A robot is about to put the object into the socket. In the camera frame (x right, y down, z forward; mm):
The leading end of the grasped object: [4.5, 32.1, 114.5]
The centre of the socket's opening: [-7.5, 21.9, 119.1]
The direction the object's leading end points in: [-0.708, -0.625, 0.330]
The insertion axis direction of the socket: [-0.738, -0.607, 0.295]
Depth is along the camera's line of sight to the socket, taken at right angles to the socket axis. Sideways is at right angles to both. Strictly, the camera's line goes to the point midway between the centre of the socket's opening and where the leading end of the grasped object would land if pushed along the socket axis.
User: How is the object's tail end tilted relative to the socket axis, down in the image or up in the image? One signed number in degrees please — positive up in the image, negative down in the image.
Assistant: -2.2
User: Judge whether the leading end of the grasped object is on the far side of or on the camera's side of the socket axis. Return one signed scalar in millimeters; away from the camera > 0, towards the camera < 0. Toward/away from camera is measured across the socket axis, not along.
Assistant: 0.4
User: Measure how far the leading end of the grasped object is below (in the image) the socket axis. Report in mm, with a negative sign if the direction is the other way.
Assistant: 0.2
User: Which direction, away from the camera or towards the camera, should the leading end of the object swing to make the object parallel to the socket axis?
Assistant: towards
